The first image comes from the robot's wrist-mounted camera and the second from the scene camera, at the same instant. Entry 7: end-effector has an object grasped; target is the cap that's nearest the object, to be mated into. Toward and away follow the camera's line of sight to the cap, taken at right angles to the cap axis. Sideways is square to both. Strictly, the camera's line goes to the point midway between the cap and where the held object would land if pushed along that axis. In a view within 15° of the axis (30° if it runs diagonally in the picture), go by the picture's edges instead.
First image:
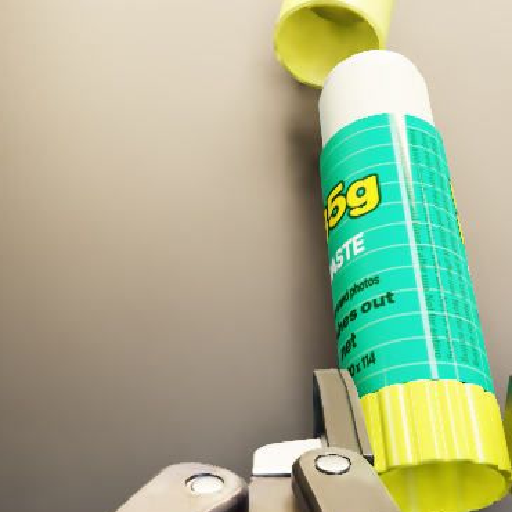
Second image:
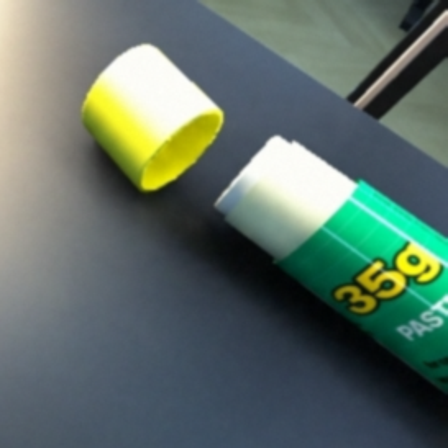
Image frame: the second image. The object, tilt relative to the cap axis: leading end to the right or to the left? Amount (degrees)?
Left, 8°
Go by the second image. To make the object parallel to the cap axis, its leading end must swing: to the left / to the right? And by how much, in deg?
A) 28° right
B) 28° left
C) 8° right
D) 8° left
C
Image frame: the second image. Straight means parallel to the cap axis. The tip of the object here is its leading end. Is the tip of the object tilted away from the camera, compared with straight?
No
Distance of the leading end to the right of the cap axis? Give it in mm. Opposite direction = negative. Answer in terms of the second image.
8.6
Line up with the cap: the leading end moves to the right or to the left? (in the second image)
Left
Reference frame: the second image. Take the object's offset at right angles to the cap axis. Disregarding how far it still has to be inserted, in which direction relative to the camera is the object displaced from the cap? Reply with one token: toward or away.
away
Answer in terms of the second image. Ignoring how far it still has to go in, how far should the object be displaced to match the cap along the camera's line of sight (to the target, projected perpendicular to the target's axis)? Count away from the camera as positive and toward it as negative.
-10.3 mm
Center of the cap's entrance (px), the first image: (327, 47)
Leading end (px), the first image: (370, 87)
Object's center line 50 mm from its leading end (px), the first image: (393, 241)
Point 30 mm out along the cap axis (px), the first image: (307, 127)
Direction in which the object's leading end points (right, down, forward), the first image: [-0.01, -0.84, 0.54]
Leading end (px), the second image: (243, 172)
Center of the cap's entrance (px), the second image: (180, 154)
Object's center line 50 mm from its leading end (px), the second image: (391, 279)
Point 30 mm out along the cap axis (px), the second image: (250, 227)
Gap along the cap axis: 14.4 mm
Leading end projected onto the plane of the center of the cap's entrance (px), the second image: (211, 139)
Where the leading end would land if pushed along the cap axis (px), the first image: (378, 50)
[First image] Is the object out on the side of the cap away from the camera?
No
